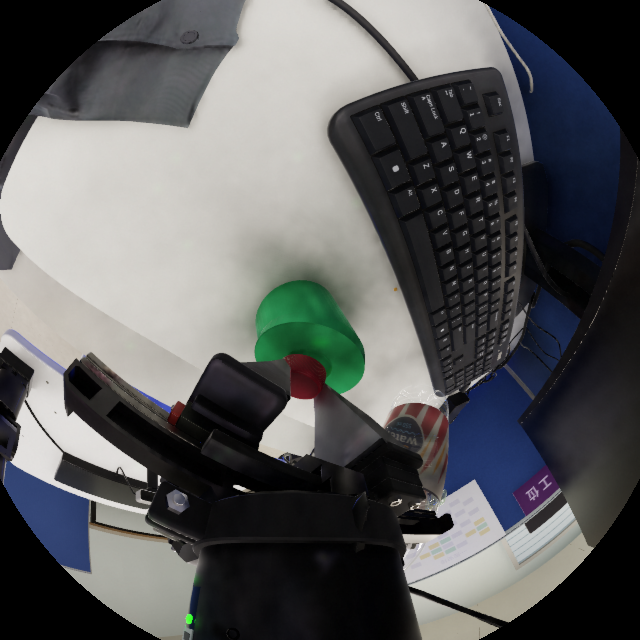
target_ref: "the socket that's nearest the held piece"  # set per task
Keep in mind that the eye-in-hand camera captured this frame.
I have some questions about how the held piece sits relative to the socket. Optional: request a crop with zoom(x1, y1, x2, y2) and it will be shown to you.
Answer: zoom(230, 280, 350, 400)
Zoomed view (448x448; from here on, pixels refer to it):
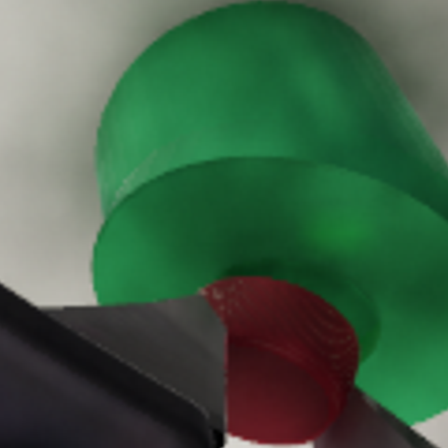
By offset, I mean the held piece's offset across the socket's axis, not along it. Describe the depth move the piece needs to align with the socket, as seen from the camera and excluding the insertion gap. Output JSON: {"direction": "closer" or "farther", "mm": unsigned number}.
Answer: {"direction": "farther", "mm": 9}
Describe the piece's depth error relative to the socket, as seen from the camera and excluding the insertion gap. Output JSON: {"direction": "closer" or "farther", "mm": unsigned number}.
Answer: {"direction": "closer", "mm": 9}
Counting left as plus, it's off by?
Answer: 3 mm
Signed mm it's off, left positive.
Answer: 3 mm
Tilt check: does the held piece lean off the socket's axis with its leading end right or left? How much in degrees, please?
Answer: 3° right
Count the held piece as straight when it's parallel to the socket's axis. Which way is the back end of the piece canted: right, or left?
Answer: It's canted left.
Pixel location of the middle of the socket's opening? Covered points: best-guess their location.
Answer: (291, 322)
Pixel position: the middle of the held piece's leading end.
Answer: (271, 341)
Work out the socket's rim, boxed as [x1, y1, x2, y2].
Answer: [203, 258, 380, 376]
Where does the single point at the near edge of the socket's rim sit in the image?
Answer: (305, 262)
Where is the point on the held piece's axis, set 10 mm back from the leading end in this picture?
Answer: (256, 386)
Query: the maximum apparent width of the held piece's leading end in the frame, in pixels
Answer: 181
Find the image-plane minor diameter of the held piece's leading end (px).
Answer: 113
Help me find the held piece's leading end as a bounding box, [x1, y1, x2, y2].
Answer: [184, 276, 360, 397]
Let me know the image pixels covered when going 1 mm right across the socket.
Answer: 5.4
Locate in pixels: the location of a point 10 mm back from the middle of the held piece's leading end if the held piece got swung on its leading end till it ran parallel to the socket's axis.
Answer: (259, 387)
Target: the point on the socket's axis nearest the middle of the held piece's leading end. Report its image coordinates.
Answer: (278, 375)
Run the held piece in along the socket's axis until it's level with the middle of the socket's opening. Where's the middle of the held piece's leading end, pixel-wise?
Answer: (284, 287)
